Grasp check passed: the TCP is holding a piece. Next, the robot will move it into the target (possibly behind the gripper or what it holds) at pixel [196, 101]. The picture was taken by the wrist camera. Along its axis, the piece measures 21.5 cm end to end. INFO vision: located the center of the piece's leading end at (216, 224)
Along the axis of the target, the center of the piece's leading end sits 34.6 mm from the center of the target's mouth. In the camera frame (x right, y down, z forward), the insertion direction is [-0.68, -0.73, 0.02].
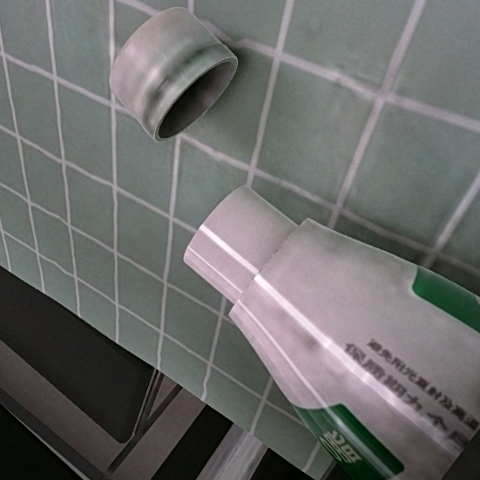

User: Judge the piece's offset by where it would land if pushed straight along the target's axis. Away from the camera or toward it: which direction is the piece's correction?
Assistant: Away from the camera.
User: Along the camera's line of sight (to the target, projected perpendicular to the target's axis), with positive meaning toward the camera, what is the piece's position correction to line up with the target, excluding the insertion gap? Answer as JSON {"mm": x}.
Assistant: {"mm": -12.4}
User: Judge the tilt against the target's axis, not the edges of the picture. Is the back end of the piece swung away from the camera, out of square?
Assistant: No
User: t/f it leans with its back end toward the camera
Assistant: true
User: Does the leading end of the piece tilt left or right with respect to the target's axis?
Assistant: Left
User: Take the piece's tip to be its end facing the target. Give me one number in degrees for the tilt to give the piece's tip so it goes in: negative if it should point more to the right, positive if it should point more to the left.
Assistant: -9°
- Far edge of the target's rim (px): (202, 113)
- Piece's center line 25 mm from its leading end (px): (280, 276)
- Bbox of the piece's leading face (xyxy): [183, 184, 247, 262]
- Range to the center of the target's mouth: 15.4 cm
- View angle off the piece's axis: 78°
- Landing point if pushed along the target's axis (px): (139, 141)
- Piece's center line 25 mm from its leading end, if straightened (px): (272, 284)
